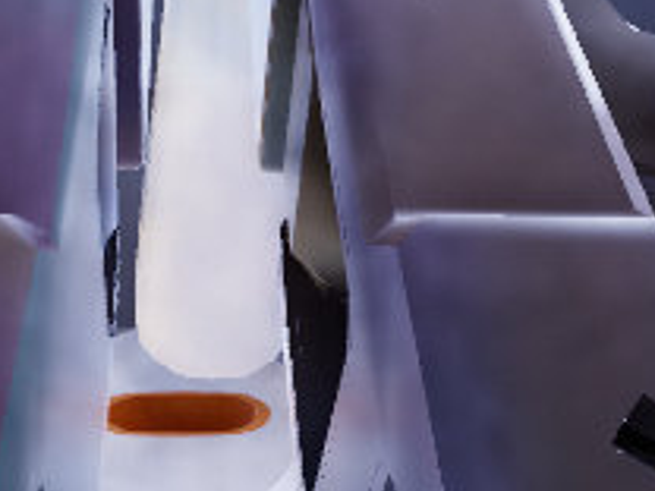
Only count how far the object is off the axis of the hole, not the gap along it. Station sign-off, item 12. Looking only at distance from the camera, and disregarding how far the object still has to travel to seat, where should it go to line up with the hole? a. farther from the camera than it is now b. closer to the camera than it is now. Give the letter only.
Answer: a

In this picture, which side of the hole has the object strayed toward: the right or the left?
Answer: It has strayed toward the right.

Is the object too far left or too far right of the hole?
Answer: right
